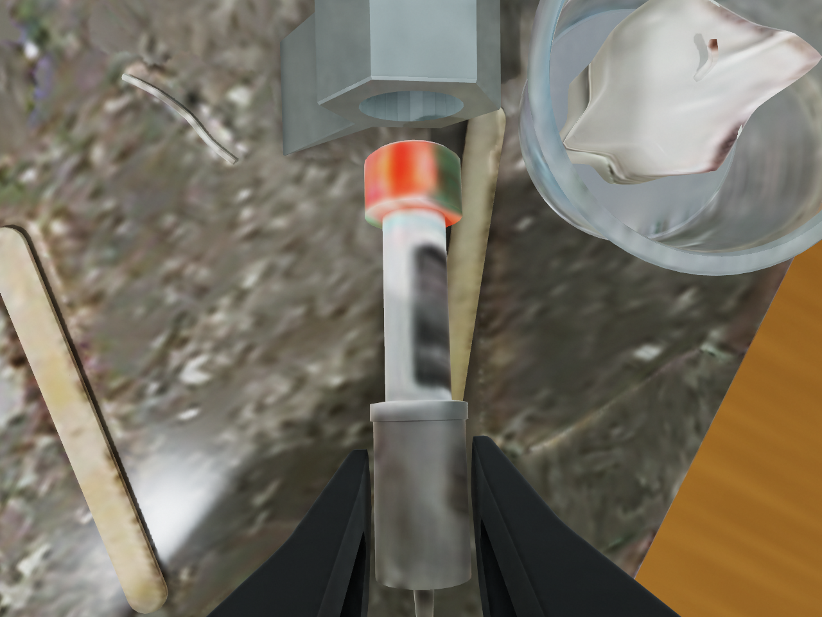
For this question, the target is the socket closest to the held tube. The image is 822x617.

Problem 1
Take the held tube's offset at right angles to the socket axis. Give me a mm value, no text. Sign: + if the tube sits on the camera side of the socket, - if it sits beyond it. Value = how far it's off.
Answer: 6
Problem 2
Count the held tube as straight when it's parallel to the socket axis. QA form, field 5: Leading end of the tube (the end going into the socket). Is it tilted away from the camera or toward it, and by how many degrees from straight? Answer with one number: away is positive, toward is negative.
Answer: 14°
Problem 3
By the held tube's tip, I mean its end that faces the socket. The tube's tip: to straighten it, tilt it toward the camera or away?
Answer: Toward, by 14°.
